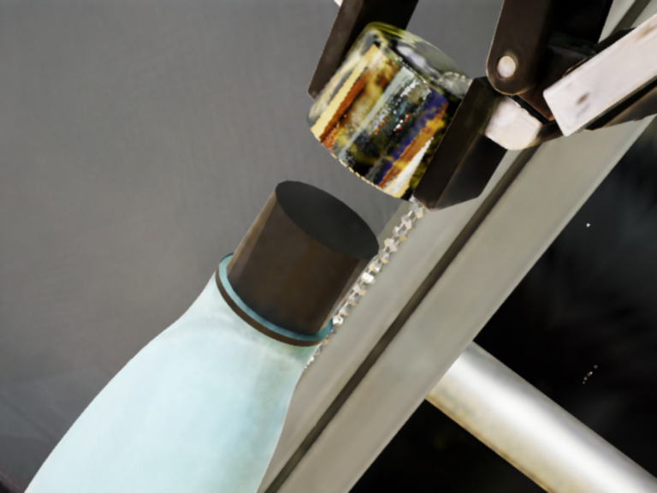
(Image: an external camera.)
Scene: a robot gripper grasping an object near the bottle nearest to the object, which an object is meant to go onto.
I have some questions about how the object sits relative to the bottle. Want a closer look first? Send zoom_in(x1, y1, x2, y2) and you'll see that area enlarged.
zoom_in(230, 0, 570, 340)
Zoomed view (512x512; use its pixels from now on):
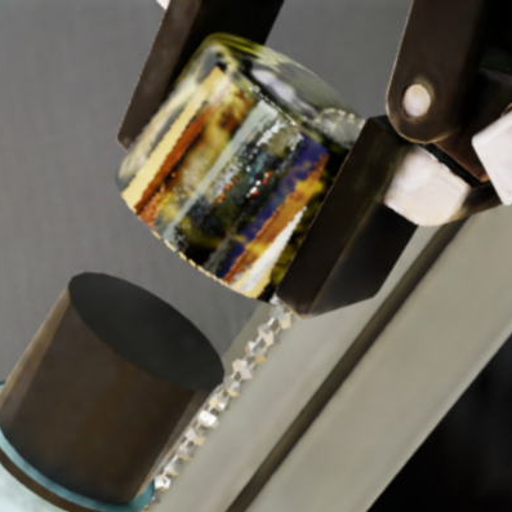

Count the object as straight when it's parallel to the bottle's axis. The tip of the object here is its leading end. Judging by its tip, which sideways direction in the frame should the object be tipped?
Right

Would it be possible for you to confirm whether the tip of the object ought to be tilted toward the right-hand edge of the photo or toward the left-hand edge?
It ought to be tilted toward the right-hand edge.

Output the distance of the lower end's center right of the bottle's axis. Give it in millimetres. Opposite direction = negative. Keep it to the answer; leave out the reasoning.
-1.0

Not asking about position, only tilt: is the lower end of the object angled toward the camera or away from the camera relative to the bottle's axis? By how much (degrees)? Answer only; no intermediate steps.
1° toward

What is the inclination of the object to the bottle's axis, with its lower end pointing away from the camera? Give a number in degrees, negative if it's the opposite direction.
-1

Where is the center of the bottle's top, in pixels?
[148, 328]

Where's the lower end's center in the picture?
[204, 234]

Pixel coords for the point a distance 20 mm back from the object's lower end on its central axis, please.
[272, 144]

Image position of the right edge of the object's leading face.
[292, 300]

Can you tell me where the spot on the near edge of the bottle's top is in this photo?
[127, 360]

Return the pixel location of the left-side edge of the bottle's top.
[70, 277]

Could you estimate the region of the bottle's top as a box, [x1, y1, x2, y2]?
[67, 271, 226, 389]

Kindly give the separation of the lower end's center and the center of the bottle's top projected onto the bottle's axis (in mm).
20.9

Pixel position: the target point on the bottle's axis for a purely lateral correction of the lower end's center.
[208, 237]

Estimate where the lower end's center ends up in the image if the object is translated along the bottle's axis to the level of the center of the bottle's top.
[144, 325]

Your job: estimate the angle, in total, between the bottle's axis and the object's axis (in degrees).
4
